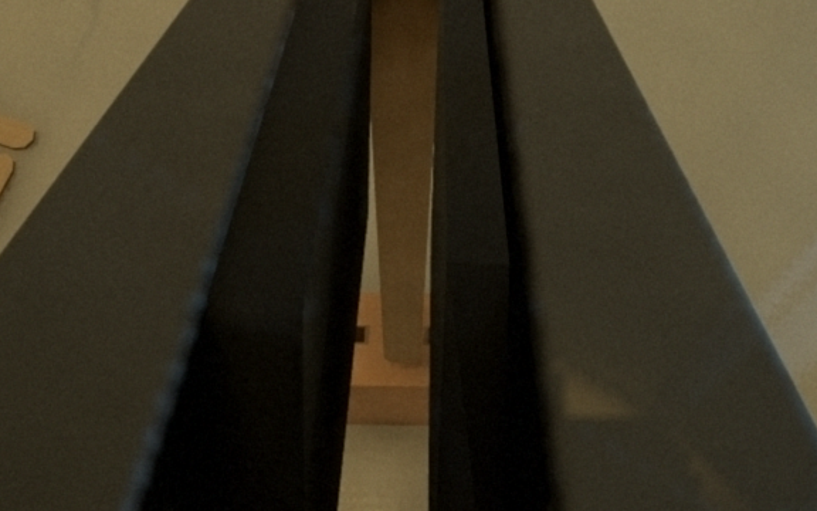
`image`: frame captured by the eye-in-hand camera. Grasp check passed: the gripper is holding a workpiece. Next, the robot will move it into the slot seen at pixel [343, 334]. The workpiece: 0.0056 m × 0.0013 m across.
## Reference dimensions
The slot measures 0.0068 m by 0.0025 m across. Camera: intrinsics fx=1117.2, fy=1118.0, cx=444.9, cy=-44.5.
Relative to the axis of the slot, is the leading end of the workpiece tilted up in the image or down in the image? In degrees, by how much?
up, 1°

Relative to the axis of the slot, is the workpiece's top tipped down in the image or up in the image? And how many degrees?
down, 1°

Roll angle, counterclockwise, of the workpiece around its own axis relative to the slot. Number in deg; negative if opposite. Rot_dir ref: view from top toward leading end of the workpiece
-2

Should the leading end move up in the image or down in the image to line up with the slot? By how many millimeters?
up, 4 mm

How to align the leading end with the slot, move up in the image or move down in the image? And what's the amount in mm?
up, 4 mm

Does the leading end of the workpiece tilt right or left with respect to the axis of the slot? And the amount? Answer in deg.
left, 1°
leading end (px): [402, 359]
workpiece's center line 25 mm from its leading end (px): [402, 316]
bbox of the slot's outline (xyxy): [321, 326, 365, 342]
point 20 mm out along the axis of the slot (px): [336, 296]
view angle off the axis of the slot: 16°
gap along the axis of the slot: 3 mm
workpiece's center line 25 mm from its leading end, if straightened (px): [400, 312]
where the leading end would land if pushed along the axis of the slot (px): [402, 363]
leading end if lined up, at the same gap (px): [342, 330]
